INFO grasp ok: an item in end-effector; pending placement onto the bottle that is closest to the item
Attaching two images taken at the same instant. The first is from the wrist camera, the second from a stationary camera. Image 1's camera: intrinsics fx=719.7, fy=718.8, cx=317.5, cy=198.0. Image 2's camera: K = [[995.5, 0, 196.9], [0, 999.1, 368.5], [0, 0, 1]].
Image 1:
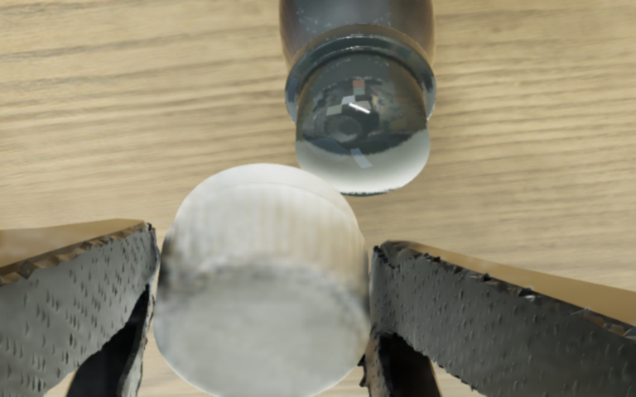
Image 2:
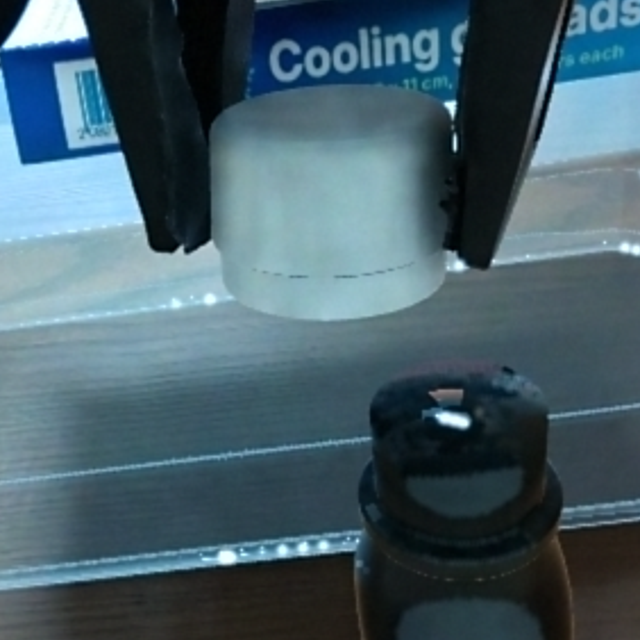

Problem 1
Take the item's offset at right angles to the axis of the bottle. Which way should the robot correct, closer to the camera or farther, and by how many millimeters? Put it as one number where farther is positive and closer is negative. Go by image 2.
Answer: -2.5 mm

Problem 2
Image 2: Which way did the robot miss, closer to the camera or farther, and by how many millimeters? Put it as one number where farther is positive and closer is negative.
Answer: +2.5 mm

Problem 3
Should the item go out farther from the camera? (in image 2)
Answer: No

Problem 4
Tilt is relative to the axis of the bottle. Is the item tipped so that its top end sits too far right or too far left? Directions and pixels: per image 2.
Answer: right

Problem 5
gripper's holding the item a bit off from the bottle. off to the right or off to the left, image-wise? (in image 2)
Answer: to the left

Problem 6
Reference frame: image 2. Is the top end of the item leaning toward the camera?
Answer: No
